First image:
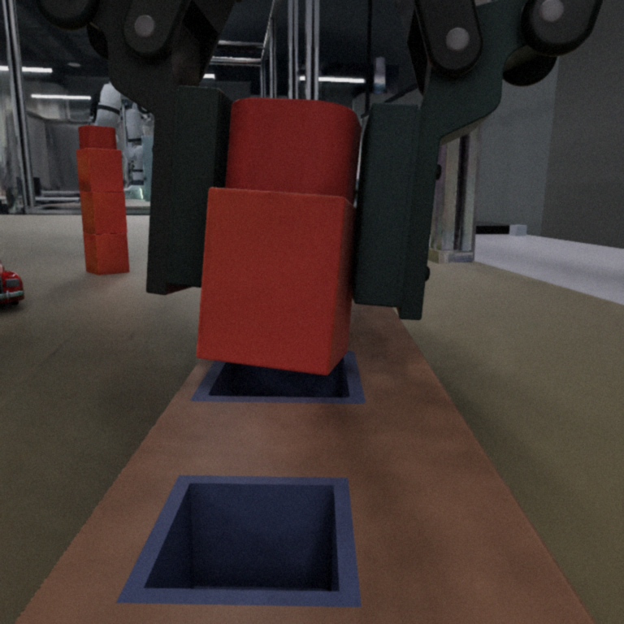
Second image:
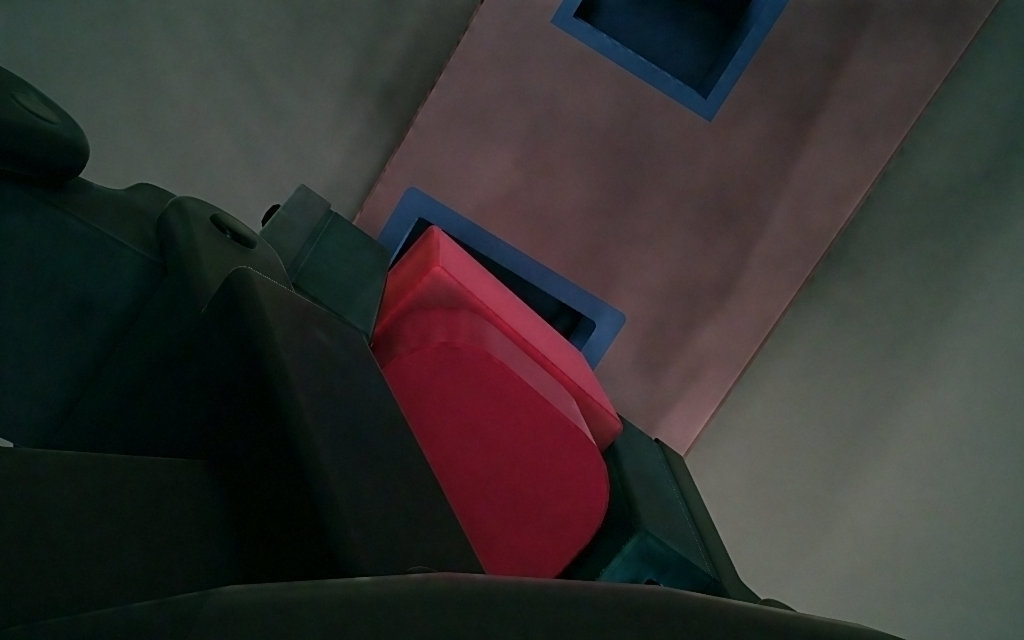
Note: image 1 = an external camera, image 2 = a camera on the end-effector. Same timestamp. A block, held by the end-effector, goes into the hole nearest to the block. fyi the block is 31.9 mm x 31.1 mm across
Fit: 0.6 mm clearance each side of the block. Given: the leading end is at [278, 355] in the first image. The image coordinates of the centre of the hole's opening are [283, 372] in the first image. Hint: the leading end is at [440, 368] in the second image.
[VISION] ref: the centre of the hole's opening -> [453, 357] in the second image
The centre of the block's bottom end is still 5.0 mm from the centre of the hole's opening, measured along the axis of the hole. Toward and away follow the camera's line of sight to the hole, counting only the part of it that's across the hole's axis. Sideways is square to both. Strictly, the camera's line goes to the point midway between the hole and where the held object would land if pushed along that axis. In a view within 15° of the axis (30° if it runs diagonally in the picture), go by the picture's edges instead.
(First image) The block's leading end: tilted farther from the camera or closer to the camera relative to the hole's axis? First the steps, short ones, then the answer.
If it were straight, the block would be seen about 73° from end-on
It's seen about 79° from end-on
Its back end leans 79 - 73 = 6° farther from the camera, so its leading end points closer to the camera
=> closer
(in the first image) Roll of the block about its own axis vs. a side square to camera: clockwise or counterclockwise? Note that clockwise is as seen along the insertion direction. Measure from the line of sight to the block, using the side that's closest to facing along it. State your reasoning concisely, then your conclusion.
Across its leading end, its midline runs from [220, 347] to [338, 363]
Square to the camera, that would run from [216, 350] to [339, 360]
So it's rolled about 14° clockwise
=> clockwise
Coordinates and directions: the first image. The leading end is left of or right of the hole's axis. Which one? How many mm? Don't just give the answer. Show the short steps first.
Leading end at [278, 355], hole at [283, 372]
Gap along the axis ≈ 5.0 mm
Pushed straight in, it lands at [278, 373]
Its miss has a component of 5.0 px left
Scale that way ≈ 3.92 px/mm
Offset = 5.0 / 3.92 = 1.3 mm
=> left, 1.3 mm
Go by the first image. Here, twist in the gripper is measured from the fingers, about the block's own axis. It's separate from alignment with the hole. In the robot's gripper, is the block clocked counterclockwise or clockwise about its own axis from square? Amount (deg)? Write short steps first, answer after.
Across its leading end, its midline runs from [220, 347] to [338, 363]
Square in the fingers, that would run from [218, 348] to [339, 362]
So it's rolled about 5° clockwise
=> clockwise, 5°
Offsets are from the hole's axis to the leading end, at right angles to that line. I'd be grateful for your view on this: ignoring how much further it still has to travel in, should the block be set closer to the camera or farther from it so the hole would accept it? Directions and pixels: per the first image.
farther
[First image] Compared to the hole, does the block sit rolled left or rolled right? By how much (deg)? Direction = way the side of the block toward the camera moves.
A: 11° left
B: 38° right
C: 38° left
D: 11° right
A
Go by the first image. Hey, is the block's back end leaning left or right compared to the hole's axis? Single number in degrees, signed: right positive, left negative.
5
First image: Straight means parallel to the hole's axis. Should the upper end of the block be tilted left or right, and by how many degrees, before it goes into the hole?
Left, 5 degrees
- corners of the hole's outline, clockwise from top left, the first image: [230, 352], [343, 354], [349, 397], [207, 395]
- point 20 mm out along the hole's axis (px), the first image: [283, 296]
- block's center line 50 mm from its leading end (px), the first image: [295, 153]
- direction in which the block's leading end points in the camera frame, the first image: [-0.09, 0.99, 0.10]
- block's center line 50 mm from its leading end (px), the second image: [448, 473]
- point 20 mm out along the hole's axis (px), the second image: [439, 398]
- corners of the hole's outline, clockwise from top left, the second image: [417, 214], [598, 323], [488, 492], [313, 390]
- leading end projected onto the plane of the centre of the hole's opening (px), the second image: [444, 358]
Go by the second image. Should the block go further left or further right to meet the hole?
right
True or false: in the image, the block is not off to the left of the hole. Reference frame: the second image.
False
